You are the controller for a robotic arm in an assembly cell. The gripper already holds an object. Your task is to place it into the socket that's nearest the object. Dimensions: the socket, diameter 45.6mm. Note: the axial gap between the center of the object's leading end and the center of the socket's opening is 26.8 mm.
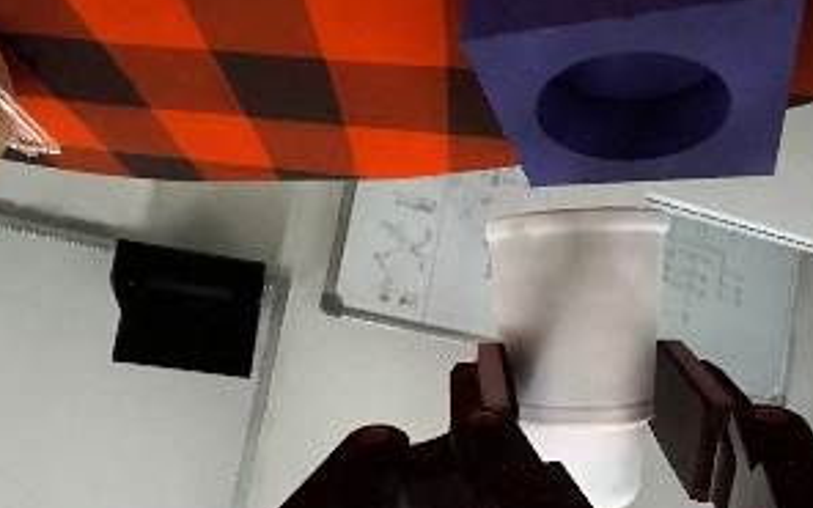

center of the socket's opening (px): [628, 113]
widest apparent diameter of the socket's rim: 198 px
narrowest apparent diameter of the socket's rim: 109 px
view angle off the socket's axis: 57°
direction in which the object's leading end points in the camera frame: [-0.03, -1.00, -0.08]
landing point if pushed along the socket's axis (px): [585, 120]
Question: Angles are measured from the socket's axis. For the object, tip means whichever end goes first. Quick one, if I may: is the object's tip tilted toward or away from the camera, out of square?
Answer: Toward
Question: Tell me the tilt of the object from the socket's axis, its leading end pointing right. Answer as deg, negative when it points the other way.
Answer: -6
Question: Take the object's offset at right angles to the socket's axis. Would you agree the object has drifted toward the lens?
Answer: No
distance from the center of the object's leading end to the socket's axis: 11 mm
